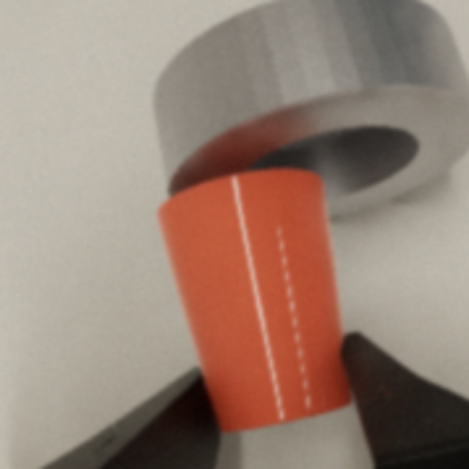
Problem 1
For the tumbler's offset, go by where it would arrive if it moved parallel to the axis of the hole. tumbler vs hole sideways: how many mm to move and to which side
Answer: 22.7 mm, right

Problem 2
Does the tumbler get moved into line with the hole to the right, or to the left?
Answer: right

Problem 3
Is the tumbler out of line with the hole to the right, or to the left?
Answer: left

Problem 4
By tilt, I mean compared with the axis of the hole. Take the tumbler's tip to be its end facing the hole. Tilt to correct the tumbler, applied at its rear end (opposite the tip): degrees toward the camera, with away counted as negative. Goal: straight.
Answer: 3.9°
